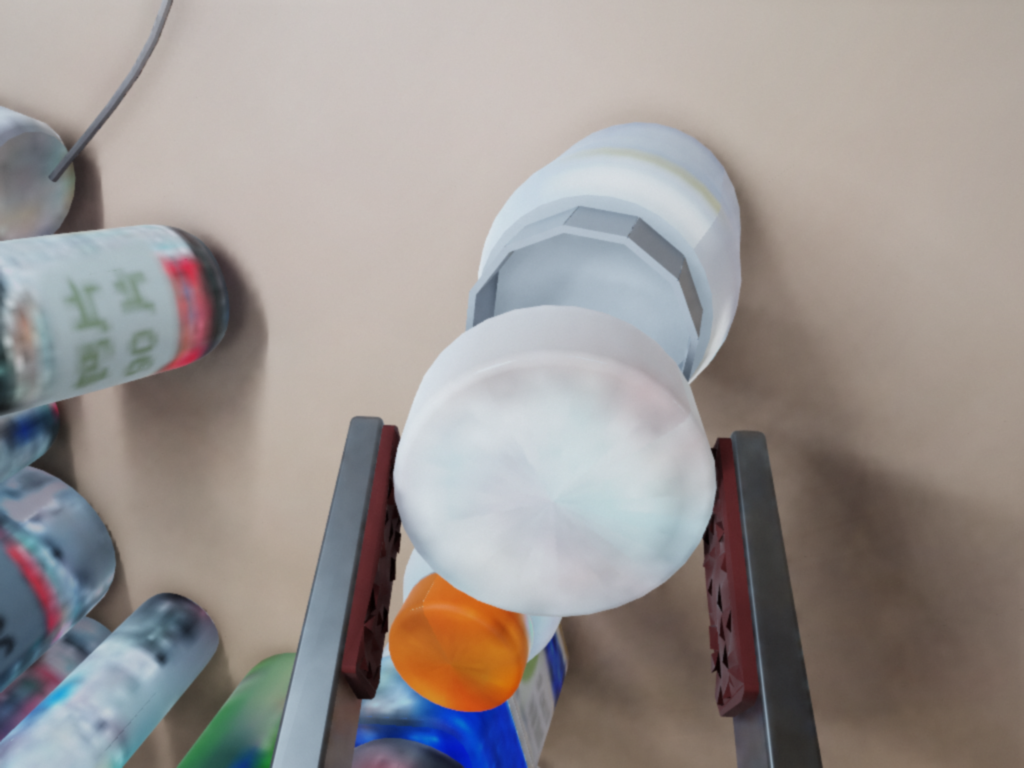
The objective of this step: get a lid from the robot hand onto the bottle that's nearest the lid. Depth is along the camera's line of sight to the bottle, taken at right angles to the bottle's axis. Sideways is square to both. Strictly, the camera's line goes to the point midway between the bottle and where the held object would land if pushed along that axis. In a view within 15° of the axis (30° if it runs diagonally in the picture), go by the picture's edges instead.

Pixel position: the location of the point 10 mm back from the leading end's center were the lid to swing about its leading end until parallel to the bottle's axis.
(540, 462)

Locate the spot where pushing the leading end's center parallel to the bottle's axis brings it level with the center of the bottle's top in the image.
(569, 398)

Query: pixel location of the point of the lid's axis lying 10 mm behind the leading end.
(553, 465)

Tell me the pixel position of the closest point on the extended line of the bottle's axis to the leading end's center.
(559, 375)

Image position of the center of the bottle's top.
(575, 343)

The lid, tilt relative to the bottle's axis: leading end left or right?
left

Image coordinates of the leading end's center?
(553, 434)

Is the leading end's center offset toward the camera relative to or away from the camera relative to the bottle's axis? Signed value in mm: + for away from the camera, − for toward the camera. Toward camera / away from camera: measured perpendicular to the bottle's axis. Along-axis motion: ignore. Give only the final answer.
11

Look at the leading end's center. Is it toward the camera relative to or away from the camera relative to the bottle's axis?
away

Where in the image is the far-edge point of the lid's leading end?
(503, 538)

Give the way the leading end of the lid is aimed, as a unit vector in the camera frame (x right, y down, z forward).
[0.05, -0.47, 0.88]
